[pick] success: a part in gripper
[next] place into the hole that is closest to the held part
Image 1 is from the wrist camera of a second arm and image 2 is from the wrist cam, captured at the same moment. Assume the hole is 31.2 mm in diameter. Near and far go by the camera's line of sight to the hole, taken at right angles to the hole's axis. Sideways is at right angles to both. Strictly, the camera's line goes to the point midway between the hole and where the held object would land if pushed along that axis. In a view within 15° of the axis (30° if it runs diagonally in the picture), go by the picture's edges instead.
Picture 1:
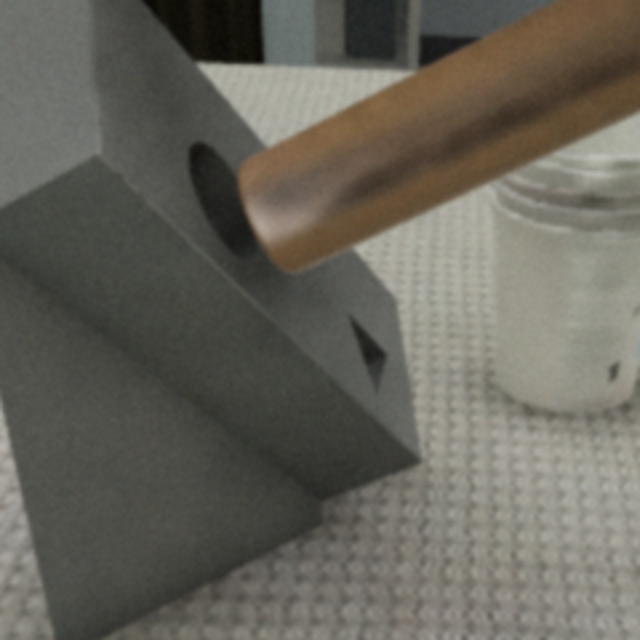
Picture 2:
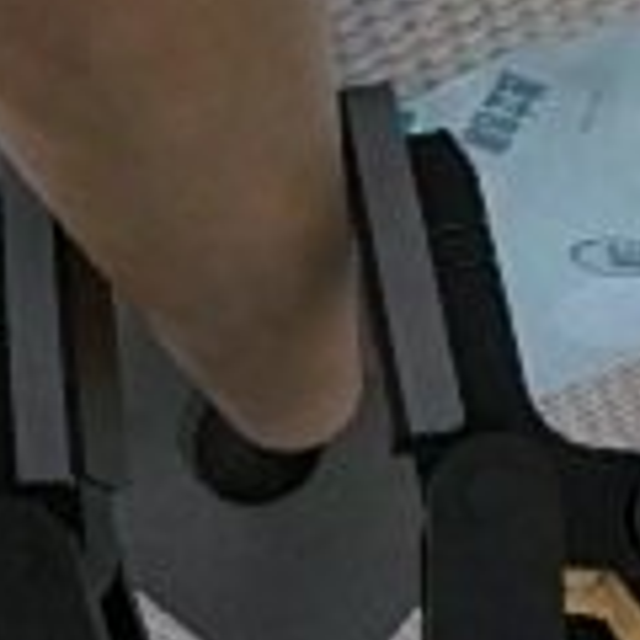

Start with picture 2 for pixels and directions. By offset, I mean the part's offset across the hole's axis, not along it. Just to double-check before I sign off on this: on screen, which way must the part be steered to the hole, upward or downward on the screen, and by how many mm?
Downward, 9.4 mm
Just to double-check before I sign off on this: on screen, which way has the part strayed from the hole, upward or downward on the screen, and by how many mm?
Upward, 9.4 mm
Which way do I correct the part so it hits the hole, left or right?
left
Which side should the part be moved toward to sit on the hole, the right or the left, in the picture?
left
